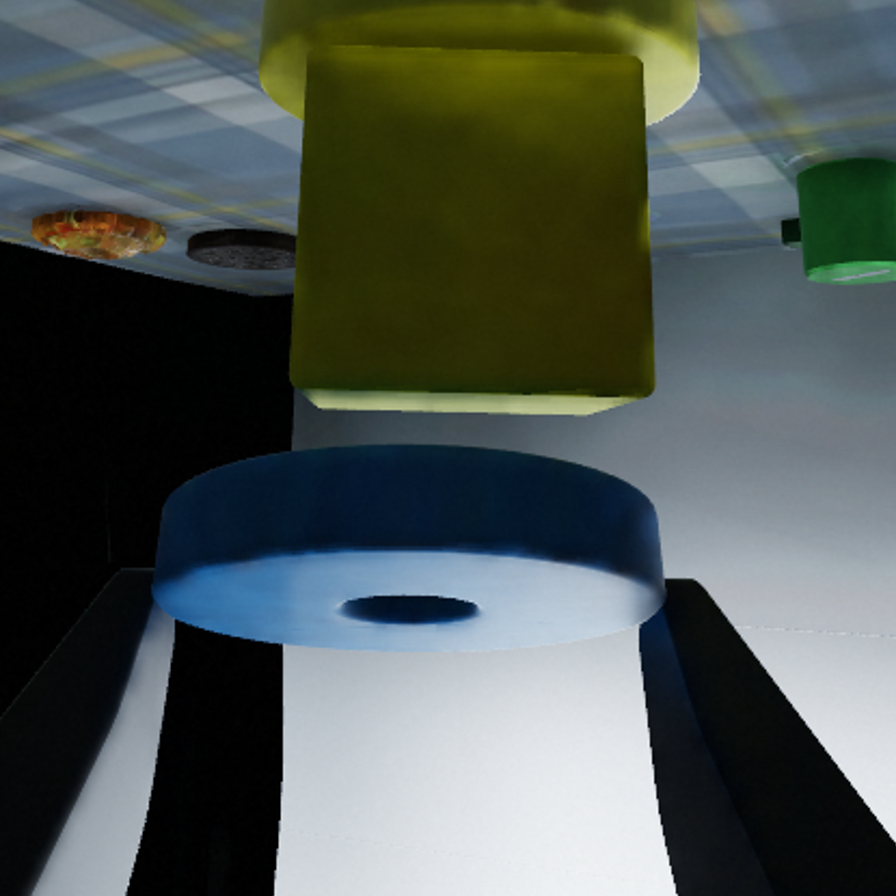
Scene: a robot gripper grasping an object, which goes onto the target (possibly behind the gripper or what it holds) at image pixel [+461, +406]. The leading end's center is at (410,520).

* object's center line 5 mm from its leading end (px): (409,578)
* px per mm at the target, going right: 10.7
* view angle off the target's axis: 86°
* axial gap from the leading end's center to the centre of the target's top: 10.2 mm
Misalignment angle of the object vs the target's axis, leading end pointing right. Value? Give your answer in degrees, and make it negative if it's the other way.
-1
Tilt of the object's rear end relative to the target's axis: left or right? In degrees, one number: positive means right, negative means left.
+1
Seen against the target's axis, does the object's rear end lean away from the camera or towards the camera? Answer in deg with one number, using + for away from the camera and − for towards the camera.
-16
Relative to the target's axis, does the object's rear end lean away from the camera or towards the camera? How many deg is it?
towards, 16°
